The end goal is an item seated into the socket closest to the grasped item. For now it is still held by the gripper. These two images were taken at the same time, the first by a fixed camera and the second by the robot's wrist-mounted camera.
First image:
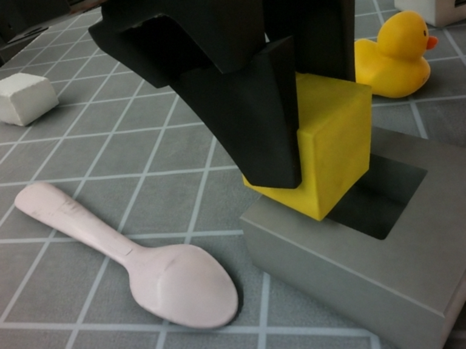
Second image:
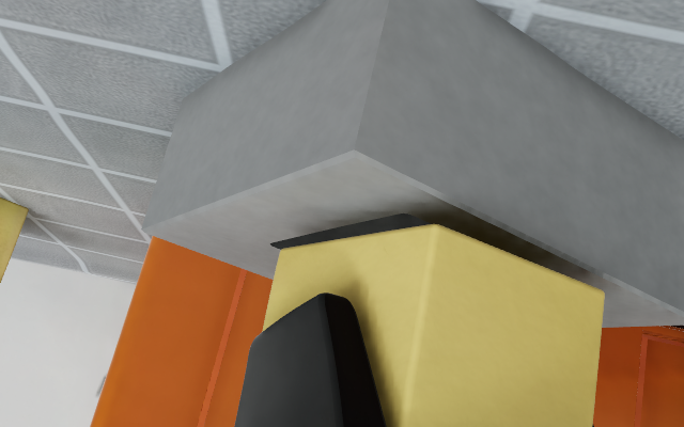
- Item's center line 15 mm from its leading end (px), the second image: x=421, y=368
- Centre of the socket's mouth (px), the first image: x=356, y=185
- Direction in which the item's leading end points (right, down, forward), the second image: [0.17, -0.95, 0.27]
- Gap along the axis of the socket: 4.3 mm
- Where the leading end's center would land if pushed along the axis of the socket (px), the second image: x=441, y=240
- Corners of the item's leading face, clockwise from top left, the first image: x=243, y=185, x=296, y=143, x=371, y=170, x=319, y=222
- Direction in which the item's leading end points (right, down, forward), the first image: [0.16, 0.78, 0.60]
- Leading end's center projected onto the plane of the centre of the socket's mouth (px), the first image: x=307, y=186
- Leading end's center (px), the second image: x=436, y=267
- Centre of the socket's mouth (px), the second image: x=418, y=268
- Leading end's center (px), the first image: x=306, y=178

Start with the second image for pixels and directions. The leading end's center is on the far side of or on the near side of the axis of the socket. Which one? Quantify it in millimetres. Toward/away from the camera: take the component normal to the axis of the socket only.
17.9 mm to the near side

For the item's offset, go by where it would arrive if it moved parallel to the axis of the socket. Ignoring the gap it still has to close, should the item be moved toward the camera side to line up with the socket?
No

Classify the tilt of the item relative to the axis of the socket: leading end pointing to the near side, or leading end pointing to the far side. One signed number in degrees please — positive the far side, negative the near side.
-2.6

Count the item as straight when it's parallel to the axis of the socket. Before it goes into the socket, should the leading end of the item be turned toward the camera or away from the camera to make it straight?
away

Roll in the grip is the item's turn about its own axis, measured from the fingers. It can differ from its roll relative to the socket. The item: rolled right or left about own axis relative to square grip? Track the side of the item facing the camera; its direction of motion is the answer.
Right

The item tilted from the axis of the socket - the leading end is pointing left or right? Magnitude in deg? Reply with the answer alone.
2.6° left

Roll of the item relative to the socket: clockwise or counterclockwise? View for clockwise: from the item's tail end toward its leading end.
Clockwise
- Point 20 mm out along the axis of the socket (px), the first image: x=355, y=143
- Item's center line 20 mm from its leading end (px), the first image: x=304, y=134

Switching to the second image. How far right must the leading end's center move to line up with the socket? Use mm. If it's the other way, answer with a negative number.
-2.7

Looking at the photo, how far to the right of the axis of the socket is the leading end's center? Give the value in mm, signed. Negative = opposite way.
2.7

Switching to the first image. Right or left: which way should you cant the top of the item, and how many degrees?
Left, 2.4 degrees

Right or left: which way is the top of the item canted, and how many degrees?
Right, 2.4 degrees
